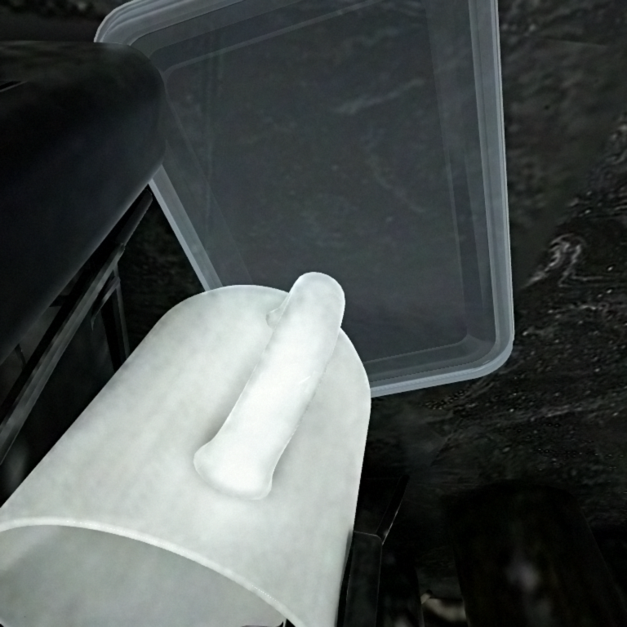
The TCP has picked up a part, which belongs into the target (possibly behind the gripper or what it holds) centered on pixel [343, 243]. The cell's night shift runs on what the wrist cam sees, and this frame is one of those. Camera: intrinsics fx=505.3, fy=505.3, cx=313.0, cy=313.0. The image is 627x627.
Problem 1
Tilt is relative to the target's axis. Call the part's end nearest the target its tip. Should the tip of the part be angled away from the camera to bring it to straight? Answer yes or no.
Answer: no

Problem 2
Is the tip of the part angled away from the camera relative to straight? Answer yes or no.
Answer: yes

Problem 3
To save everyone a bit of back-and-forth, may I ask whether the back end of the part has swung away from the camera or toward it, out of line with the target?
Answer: Toward

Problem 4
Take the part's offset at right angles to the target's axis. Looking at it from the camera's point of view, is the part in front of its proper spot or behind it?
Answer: behind

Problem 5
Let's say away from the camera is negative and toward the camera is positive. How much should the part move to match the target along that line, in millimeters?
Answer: +5.1 mm

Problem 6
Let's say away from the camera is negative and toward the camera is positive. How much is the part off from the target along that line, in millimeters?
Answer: -5.1 mm

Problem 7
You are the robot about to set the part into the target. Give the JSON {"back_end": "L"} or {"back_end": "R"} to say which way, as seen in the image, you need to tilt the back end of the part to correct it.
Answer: {"back_end": "R"}

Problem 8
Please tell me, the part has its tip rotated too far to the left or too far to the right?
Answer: Too far to the right.

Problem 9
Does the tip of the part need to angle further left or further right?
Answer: Further left

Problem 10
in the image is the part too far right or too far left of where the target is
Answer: too far left
